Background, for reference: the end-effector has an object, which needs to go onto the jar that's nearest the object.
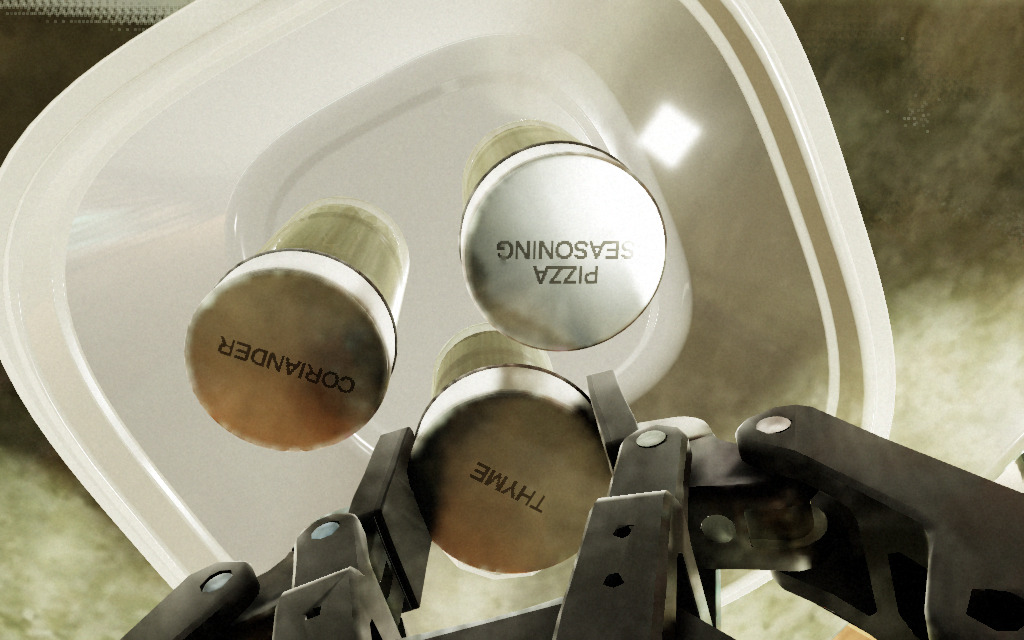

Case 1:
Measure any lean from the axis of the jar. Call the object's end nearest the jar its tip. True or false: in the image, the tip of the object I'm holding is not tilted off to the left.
True

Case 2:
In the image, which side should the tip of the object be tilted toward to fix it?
Left

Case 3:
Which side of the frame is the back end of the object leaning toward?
Left

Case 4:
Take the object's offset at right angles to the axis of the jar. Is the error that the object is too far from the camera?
No

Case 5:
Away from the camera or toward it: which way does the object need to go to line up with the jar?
away

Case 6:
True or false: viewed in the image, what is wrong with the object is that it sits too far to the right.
True

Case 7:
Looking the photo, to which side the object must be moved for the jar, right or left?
Left

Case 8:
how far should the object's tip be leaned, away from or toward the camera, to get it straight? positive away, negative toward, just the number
-4.1°

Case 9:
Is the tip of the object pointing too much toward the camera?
No
